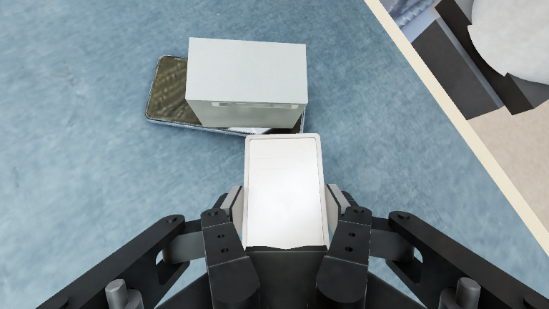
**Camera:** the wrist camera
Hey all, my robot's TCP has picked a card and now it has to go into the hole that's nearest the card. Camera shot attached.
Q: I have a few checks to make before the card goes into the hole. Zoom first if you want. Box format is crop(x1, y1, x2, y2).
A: crop(150, 60, 380, 290)
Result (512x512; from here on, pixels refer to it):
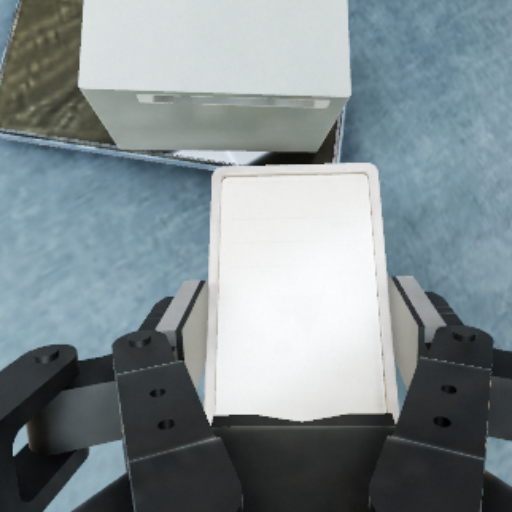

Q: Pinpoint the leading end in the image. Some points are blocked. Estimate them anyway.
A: (294, 166)

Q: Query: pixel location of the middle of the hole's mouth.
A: (235, 101)

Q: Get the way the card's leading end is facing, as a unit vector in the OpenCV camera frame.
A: [-0.01, -0.94, 0.34]

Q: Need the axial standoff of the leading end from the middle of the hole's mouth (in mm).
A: 24.2 mm

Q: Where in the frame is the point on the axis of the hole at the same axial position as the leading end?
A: (234, 168)

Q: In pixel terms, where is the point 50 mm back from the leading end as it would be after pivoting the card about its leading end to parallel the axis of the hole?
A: (297, 317)

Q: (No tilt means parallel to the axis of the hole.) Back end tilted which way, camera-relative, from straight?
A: Toward the camera.

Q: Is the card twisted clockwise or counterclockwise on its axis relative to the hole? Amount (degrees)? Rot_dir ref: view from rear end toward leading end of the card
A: Counterclockwise, 8°

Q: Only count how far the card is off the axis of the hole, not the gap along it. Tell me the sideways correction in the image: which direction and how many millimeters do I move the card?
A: Left, 20.4 mm

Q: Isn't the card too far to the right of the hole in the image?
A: Yes
